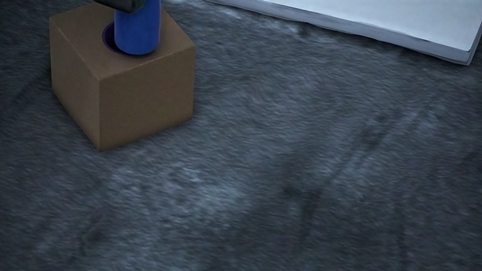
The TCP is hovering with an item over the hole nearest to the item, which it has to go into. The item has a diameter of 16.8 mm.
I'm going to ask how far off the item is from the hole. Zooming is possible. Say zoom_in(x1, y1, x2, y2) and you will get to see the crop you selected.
zoom_in(90, 10, 200, 120)
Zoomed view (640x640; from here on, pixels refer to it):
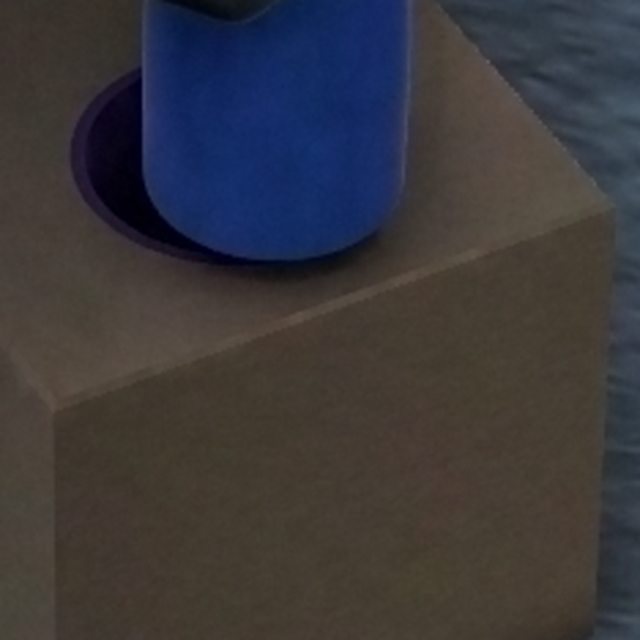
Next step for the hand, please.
Move the item 2.4 mm to the left and 4.6 mm further from the camera. Then guide it straight in.
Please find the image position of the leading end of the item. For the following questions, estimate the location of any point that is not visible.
[273, 173]
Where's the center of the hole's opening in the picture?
[235, 155]
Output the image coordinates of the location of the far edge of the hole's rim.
[237, 57]
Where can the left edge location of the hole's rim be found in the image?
[84, 152]
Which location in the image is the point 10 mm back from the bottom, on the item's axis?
[276, 55]
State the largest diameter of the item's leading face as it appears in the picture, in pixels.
262
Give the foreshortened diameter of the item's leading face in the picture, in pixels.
174
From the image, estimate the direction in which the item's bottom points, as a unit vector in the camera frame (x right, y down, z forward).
[-0.07, 0.70, 0.71]
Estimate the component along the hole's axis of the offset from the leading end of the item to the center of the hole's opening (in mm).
2.5
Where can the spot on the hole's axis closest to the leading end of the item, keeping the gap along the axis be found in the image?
[236, 126]
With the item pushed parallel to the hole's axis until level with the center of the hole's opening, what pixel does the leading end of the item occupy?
[273, 203]
